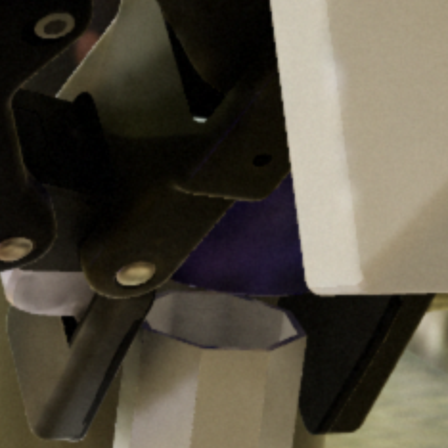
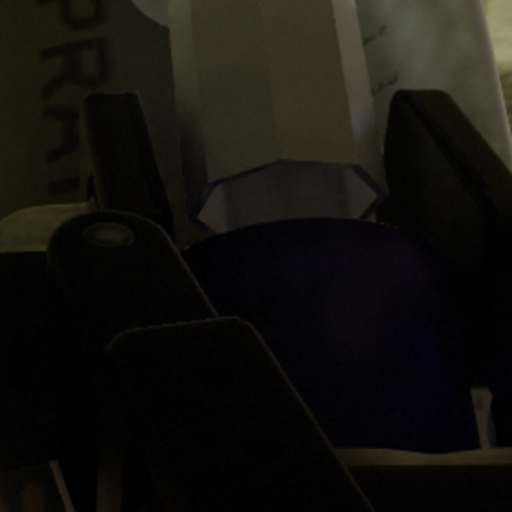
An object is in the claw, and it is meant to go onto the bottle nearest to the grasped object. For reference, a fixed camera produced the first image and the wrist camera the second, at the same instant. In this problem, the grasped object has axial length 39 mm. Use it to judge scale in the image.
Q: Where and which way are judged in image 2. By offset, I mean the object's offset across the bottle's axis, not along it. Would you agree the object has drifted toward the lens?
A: No
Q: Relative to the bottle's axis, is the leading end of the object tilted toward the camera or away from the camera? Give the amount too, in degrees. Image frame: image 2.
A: Away, 5°
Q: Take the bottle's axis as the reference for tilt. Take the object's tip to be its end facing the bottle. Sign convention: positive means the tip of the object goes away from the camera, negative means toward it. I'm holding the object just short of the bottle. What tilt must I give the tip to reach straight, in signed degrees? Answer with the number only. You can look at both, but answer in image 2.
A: -5
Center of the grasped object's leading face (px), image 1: (222, 242)
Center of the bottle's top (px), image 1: (218, 320)
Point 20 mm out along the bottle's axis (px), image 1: (236, 176)
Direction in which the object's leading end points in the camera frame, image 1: [-0.15, 0.89, 0.43]
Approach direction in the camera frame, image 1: [-0.11, 0.92, 0.37]
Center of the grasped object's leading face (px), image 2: (292, 292)
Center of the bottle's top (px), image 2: (285, 206)
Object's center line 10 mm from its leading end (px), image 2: (302, 370)
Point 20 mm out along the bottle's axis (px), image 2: (306, 364)
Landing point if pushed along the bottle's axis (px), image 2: (282, 214)
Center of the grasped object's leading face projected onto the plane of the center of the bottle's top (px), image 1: (213, 314)
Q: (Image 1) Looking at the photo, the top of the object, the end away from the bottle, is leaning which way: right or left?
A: right
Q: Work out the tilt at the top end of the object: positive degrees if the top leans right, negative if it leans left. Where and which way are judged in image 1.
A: +3°
